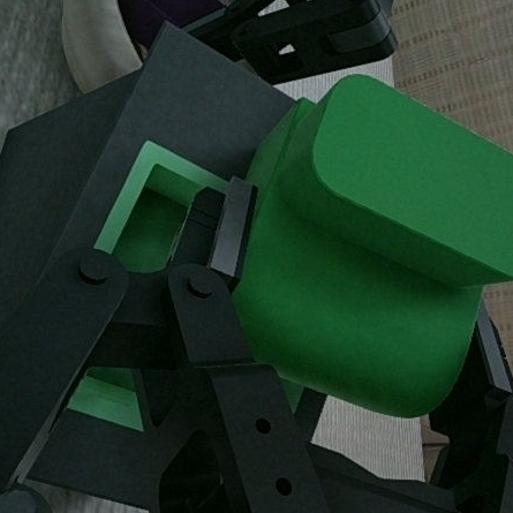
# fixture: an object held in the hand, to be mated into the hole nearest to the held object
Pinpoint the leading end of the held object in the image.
(317, 278)
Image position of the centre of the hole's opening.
(211, 311)
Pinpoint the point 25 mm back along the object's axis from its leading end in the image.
(353, 267)
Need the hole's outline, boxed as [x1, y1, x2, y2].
[50, 161, 339, 453]
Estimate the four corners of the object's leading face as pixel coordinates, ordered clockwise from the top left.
(258, 144), (428, 226), (376, 413), (180, 341)
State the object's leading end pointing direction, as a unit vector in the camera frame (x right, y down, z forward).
[-0.33, 0.17, 0.93]
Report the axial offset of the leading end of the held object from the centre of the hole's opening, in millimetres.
7.1 mm
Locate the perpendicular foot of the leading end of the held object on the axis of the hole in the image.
(218, 312)
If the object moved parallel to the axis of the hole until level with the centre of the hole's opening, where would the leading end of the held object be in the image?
(306, 278)
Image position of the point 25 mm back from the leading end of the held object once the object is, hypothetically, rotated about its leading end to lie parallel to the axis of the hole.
(361, 278)
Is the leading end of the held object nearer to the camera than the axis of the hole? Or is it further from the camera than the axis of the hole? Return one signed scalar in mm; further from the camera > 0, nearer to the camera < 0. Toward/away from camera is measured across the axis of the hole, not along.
30.0
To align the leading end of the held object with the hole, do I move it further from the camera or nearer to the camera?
Nearer
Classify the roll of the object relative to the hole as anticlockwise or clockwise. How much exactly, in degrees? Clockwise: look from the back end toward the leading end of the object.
Anticlockwise, 1°
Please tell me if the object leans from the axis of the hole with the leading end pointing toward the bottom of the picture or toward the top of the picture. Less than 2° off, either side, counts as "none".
Down
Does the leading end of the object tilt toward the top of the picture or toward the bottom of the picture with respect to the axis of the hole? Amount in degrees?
Down, 6°
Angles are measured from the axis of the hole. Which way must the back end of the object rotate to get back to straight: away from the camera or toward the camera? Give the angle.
Away from the camera, 5°
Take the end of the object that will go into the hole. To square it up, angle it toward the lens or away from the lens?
Toward the lens
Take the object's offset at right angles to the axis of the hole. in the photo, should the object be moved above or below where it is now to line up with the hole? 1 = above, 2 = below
2
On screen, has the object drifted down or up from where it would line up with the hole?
Up
